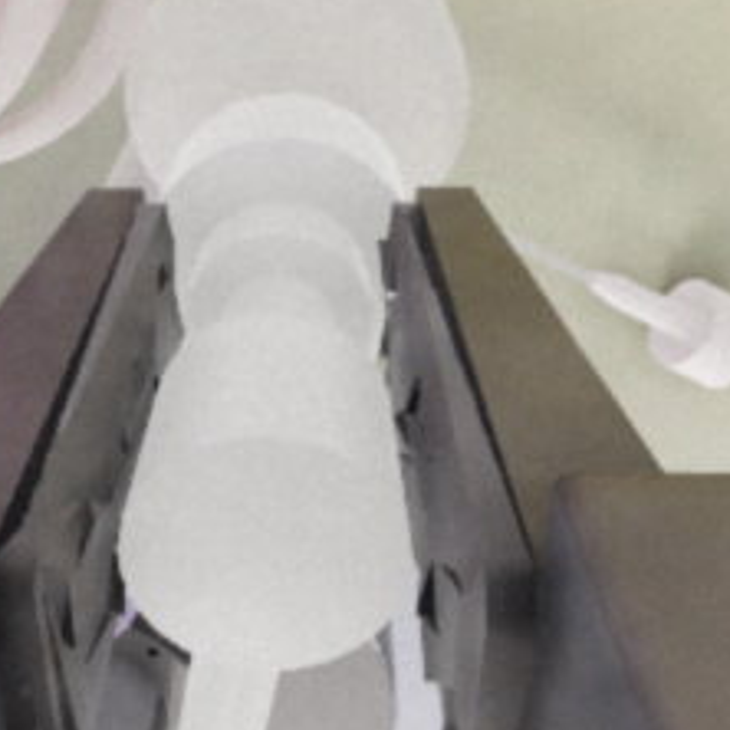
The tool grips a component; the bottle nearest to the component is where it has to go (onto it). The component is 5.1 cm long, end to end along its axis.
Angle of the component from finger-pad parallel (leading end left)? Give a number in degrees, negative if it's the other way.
-1

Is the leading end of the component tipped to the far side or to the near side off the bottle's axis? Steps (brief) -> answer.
If it were straight, the component would be seen about 28° from end-on
It's seen about 24° from end-on
Its rear end leans 28 - 24 = 4° to the near side, so its leading end points to the far side
=> far side

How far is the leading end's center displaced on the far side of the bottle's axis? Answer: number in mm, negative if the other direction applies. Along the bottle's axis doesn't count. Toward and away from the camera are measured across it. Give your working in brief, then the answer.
Leading end at [285, 207], bottle at [291, 144]
Gap along the axis ≈ 15.5 mm
Pushed straight on, it lands at [291, 147]
Its miss has a component of 3.3 px to the far side
Scale that way ≈ 7.62 px/mm
Offset = 3.3 / 7.62 = 0.4 mm
=> 0.4

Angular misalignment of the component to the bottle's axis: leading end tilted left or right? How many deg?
1° left
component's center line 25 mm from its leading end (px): [275, 333]
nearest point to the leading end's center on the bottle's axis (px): [284, 203]
